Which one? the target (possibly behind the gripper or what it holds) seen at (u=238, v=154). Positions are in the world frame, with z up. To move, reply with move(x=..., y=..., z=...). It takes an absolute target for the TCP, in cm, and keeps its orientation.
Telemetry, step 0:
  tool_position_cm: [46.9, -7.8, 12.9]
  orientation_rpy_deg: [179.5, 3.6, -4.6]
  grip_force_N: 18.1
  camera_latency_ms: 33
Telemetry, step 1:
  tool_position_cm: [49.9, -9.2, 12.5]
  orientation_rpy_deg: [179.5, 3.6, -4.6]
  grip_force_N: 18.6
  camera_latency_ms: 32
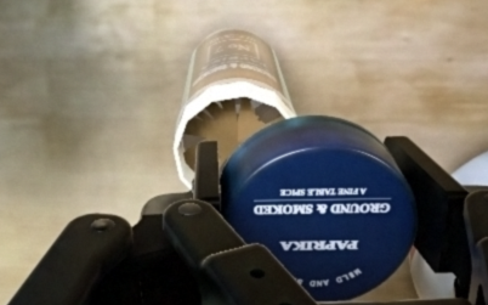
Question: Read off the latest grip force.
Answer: 18.6 N
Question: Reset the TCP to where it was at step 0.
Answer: move(x=46.9, y=-7.8, z=12.9)
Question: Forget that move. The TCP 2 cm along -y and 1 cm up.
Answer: move(x=49.9, y=-11.2, z=13.5)
